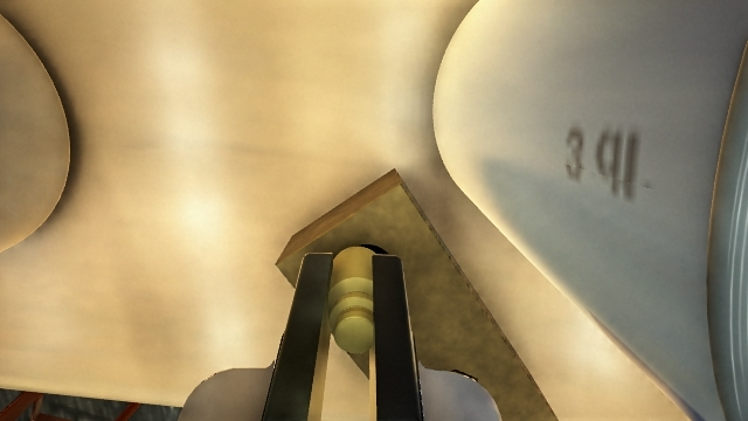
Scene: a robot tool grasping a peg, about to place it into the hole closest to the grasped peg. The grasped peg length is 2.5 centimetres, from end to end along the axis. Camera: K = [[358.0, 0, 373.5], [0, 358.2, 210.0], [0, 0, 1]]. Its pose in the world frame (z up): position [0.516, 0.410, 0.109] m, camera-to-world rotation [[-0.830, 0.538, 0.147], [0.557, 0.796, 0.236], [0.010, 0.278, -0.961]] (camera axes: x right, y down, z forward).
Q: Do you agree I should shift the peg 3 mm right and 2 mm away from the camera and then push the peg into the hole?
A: Not yet. Tilt the peg's rear end 3° towards the camera, pivoting on its leading end. Then make that move, and guide it straight in.
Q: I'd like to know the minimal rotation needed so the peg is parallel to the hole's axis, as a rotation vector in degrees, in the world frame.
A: [3, -1, 0]
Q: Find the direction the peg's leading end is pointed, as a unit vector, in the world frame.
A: [-0.02, -0.05, -1.00]
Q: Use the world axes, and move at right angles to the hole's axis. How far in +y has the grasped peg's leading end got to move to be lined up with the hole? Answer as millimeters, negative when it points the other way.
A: 3
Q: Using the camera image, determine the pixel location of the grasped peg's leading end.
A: [357, 269]
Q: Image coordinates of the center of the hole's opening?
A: [367, 272]
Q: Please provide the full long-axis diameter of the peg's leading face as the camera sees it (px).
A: 53
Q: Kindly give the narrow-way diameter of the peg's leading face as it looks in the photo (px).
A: 47
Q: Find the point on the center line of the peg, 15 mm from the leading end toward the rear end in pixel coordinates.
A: [355, 302]
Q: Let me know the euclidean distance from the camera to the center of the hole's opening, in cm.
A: 9.6 cm
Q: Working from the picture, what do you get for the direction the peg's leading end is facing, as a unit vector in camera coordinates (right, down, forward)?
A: [-0.02, -0.33, 0.95]
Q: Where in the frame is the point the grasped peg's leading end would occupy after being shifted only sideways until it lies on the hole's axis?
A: [367, 277]
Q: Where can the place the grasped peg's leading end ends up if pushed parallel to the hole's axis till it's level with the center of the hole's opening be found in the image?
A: [357, 263]
